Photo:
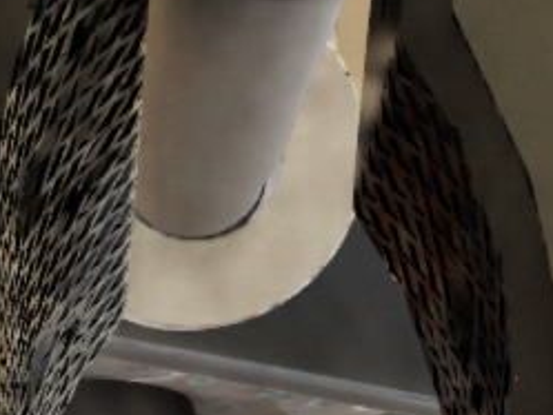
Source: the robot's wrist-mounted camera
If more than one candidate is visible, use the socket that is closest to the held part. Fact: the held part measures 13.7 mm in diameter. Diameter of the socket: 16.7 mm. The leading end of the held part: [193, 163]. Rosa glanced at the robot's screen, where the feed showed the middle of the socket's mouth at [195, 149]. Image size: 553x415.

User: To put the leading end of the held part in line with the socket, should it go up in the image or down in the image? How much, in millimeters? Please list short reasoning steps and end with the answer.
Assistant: Leading end at [193, 163], socket at [195, 149]
Gap along the axis ≈ 19.7 mm
Pushed straight in, it lands at [187, 176]
Its miss has a component of 27.4 px down in the image
Scale that way ≈ 10.84 px/mm
Offset = 27.4 / 10.84 = 2.5 mm
Answer: 2.5 mm up
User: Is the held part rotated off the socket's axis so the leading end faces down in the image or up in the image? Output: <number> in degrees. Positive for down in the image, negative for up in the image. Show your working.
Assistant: Leading end at [193, 163]
50 mm back along its center line: [227, 26]
If it were straight, that would be at [213, 116]
The difference has a component of 91.0 px up in the image
At about 14.64 px/mm, that's 91.0 / 14.64 = 6.2 mm
Its back end leans asin(6.2 / 50) = 7° that way, so its leading end points down in the image
Answer: 7
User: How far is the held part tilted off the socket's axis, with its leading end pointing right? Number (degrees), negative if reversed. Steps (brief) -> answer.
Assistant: Leading end at [193, 163]
50 mm back along its center line: [227, 26]
If it were straight, that would be at [213, 116]
The difference has a component of 12.4 px right
At about 14.48 px/mm, that's 12.4 / 14.48 = 0.9 mm
Its back end leans asin(0.9 / 50) = 1° that way, so its leading end points left
Answer: -1
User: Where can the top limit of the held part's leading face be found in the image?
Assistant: [194, 90]
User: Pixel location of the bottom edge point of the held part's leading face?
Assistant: [192, 238]
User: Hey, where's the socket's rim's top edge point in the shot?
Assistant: [197, 59]
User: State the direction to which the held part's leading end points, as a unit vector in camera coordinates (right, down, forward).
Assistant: [-0.11, 0.40, 0.91]
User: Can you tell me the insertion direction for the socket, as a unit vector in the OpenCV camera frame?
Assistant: [-0.10, 0.28, 0.96]
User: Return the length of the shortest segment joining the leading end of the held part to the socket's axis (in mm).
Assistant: 2.6
